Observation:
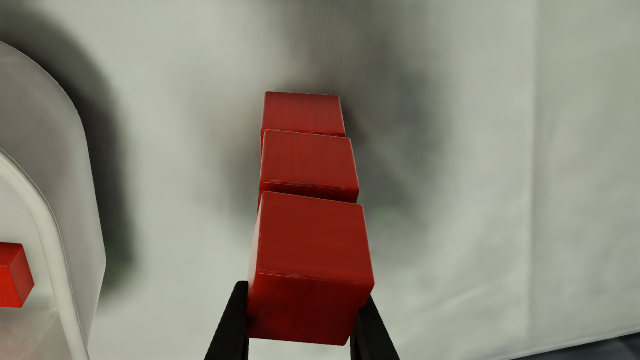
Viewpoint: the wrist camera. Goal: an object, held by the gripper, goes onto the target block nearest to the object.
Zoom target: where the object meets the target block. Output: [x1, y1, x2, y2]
[200, 140, 420, 360]
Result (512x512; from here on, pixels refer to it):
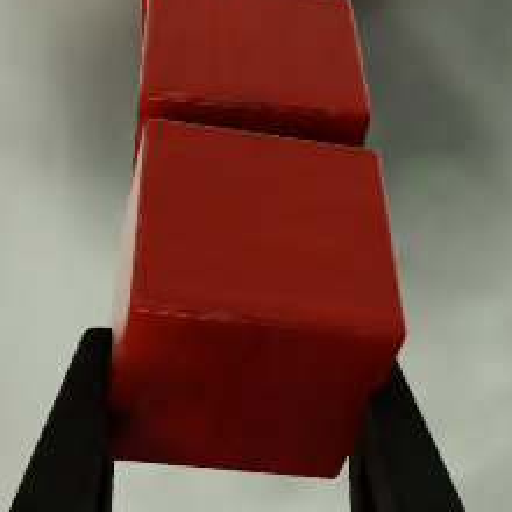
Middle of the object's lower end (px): (241, 211)
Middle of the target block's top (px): (242, 191)
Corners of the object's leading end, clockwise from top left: (145, 112), (381, 146), (322, 295), (114, 271)
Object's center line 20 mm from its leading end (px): (243, 327)
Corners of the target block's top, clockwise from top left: (138, 91), (375, 113), (333, 277), (122, 262)
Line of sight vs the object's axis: 46.7°
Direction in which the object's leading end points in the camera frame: [-0.04, -0.65, 0.76]
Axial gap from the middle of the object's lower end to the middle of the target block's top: 2.6 mm
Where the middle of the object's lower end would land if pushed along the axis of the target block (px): (241, 199)
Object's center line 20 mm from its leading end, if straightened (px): (244, 321)

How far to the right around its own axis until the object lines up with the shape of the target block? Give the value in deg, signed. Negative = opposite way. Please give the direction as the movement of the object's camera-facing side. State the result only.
-4.1

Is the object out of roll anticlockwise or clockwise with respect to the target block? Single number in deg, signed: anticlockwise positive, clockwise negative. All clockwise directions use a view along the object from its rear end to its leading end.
-4.1

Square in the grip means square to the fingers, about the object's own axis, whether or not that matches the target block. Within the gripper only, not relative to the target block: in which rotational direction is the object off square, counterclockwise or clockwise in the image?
Clockwise

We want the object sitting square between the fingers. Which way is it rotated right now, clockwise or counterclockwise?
Right now it's rotated clockwise, by 9.9°.

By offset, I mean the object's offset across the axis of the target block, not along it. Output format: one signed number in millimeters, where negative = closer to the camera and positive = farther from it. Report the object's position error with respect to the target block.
1.6

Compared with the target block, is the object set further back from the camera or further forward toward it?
Further back

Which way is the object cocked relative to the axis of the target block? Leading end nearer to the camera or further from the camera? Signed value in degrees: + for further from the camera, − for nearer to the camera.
-3.7

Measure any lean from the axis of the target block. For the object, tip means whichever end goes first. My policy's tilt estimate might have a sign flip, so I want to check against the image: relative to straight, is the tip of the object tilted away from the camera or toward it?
The tip is tilted toward the camera.

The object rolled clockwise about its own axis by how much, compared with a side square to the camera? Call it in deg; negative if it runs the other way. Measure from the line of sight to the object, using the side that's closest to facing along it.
12.2
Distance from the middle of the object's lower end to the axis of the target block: 1.6 mm
